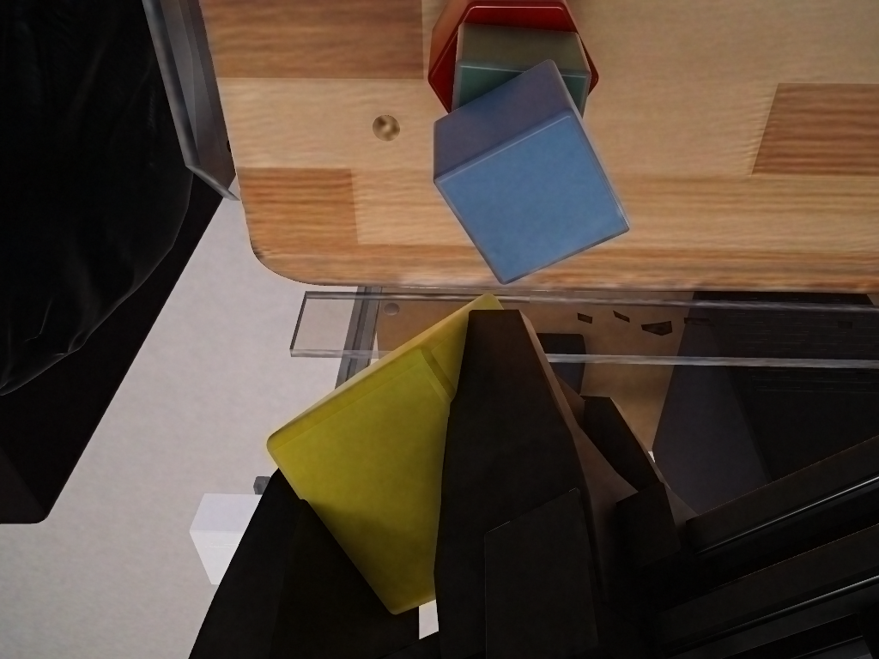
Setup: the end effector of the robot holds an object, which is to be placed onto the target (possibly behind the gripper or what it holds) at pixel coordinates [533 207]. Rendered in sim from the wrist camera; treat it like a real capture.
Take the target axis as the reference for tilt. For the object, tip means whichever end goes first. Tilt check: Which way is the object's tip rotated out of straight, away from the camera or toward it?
The tip is rotated 23° away from the camera.
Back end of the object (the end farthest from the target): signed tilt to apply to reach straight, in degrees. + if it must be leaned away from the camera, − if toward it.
23°
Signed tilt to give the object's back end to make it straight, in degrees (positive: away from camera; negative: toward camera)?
+23°
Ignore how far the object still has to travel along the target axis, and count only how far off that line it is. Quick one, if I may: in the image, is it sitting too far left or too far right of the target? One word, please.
left
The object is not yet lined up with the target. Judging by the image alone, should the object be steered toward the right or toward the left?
Toward the right
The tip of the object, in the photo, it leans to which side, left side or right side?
right
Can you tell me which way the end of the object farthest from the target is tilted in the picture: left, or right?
Left
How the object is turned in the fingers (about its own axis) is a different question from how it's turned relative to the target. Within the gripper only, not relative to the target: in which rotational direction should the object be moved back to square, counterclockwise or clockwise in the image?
Counterclockwise
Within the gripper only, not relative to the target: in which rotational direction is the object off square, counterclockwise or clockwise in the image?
Clockwise
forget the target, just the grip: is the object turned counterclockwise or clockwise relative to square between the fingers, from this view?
clockwise
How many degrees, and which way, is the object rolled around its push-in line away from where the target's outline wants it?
10° counterclockwise.
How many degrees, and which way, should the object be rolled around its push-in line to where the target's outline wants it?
10° clockwise.
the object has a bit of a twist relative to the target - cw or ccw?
ccw
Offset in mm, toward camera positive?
-12 mm
